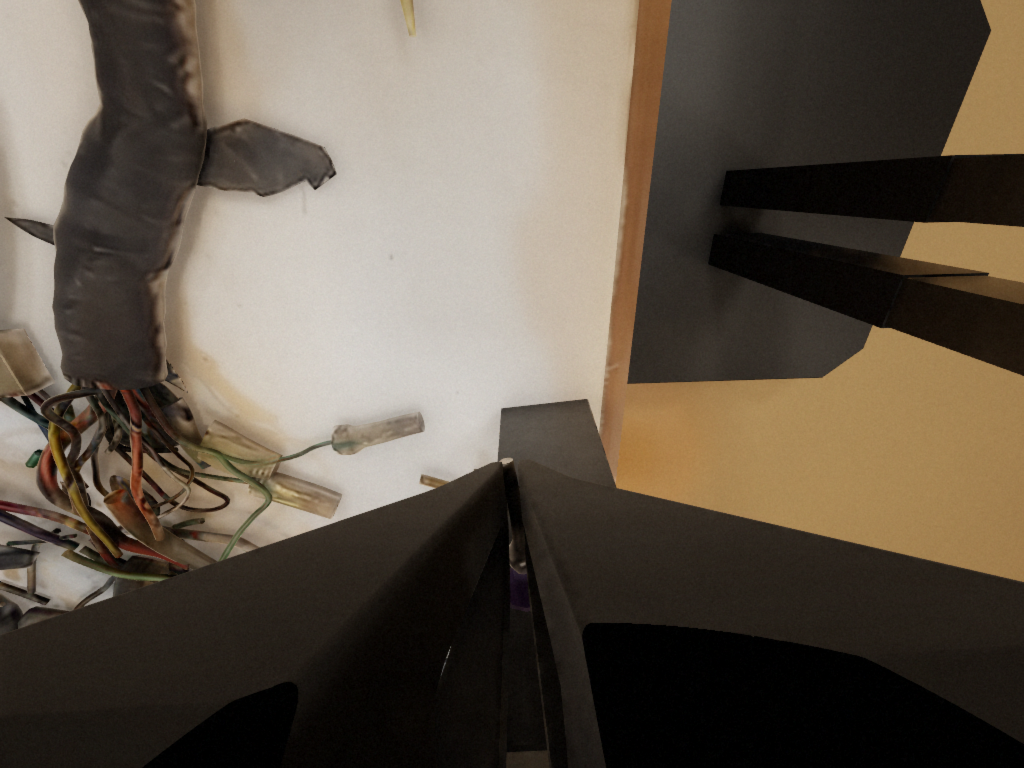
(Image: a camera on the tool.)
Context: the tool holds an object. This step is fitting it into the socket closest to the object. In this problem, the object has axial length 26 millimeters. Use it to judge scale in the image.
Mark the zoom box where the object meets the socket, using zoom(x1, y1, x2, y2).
zoom(410, 430, 640, 660)
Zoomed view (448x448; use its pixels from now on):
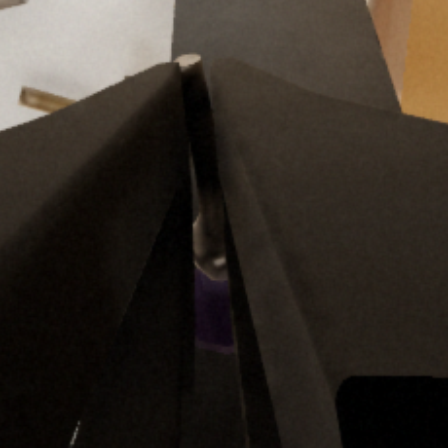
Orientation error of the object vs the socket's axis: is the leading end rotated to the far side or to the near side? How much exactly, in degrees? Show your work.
Leading end at (222, 270)
20 mm back along its center line: (193, 114)
If it were straight, that would be at (199, 141)
The difference has a component of 32.7 px to the far side
At about 6.4 px/mm, that's 32.7 / 6.4 = 5.1 mm
Its rear end leans asin(5.1 / 20) = 15° that way, so its leading end points to the near side
Answer: 15 deg to the near side
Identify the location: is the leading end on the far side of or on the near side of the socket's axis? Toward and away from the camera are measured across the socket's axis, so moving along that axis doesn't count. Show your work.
Leading end at (222, 270), socket at (227, 303)
Gap along the axis ≈ 3.1 mm
Pushed straight in, it lands at (225, 288)
Its miss has a component of 15.2 px to the far side
Scale that way ≈ 7.59 px/mm
Offset = 15.2 / 7.59 = 2.0 mm
Answer: Far side
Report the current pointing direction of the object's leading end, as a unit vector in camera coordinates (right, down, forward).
[0.17, 0.96, 0.20]
